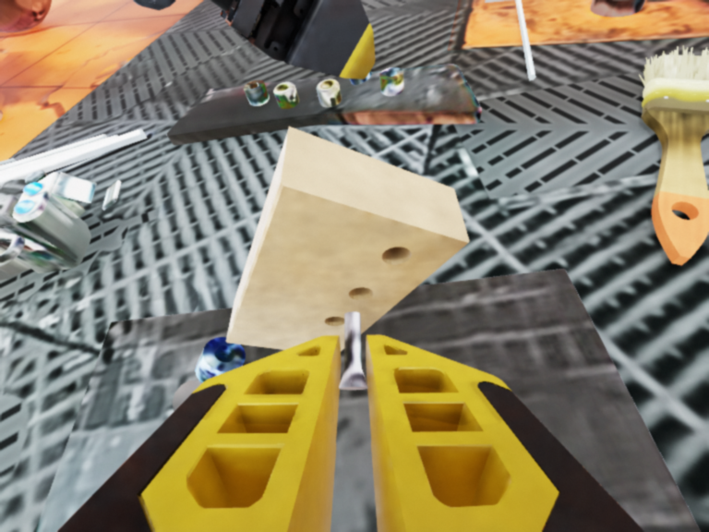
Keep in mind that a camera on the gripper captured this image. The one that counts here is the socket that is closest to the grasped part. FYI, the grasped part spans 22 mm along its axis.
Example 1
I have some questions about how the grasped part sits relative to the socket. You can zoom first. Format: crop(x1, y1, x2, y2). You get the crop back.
crop(230, 260, 410, 440)
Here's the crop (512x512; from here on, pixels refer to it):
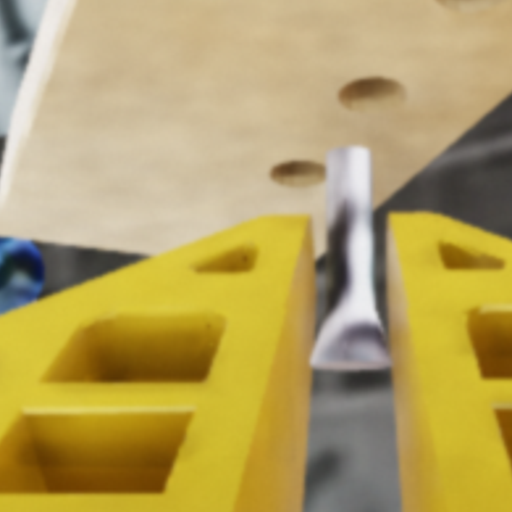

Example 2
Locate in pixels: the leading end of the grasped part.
(348, 153)

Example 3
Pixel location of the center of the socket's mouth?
(372, 95)

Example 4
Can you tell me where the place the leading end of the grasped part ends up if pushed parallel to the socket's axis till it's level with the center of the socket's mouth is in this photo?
(347, 118)

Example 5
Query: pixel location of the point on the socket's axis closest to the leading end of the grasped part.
(374, 131)

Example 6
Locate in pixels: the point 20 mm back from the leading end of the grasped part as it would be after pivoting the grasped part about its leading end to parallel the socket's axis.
(353, 338)

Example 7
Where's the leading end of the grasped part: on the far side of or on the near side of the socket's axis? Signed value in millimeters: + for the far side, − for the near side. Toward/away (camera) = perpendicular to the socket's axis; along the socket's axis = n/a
5.1

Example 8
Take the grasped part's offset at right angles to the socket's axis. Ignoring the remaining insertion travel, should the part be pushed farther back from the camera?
No.

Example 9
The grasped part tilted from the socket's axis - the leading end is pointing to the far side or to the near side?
near side

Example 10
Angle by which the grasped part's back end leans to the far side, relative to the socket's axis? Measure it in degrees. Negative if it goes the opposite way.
8

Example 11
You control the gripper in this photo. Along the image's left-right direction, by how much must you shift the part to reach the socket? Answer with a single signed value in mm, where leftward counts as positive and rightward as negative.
-2.9 mm

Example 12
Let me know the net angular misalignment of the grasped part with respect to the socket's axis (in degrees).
8°
